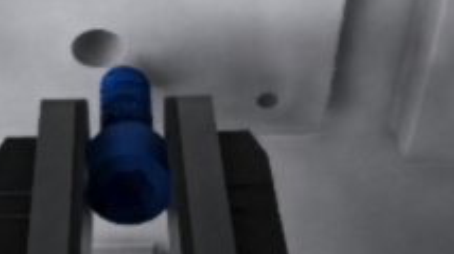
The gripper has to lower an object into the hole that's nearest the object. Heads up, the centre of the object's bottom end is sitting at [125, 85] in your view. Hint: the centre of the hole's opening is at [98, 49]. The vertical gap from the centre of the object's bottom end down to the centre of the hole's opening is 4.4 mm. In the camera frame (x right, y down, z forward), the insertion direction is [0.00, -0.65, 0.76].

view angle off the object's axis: 32°
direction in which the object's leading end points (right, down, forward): [0.00, -0.43, 0.90]
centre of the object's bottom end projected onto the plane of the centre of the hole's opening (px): [124, 66]
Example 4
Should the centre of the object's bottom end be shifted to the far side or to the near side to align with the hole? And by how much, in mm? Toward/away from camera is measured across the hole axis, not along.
4 mm to the near side
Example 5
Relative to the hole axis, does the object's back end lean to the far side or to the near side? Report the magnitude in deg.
15° to the near side
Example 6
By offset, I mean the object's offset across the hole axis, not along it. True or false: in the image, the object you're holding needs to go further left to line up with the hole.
True
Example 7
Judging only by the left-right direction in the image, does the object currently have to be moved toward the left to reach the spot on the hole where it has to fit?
Yes
